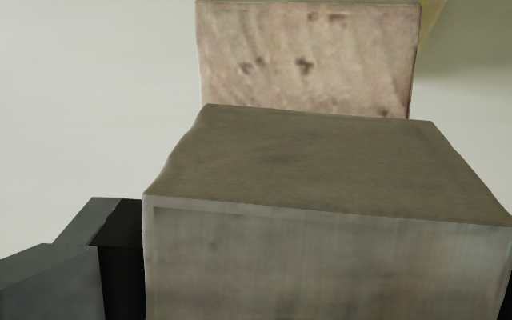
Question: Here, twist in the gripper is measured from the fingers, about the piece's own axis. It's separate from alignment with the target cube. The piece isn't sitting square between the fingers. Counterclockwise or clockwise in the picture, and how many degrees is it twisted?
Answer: Clockwise, 3°

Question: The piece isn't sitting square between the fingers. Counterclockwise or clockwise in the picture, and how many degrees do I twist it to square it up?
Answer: Counterclockwise, 3°

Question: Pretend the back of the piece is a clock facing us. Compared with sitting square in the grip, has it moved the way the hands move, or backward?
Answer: It has moved the way the hands move, 3°.

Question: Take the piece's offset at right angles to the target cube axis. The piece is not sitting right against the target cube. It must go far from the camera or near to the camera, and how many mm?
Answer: Near to the camera, by 7.3 mm.

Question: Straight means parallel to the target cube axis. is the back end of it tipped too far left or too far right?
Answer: right

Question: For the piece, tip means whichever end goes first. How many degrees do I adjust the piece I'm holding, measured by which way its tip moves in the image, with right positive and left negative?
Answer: 6°

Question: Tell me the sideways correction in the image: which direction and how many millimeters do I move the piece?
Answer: Left, 7.0 mm

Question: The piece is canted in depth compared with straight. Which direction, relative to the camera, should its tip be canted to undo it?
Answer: Toward the camera

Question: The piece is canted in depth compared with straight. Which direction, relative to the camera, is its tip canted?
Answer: Away from the camera

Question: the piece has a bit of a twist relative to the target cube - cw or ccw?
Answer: cw

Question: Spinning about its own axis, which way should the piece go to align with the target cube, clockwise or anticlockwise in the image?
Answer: It should go anticlockwise.

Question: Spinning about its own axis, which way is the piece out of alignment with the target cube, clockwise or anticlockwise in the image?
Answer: It's out clockwise.
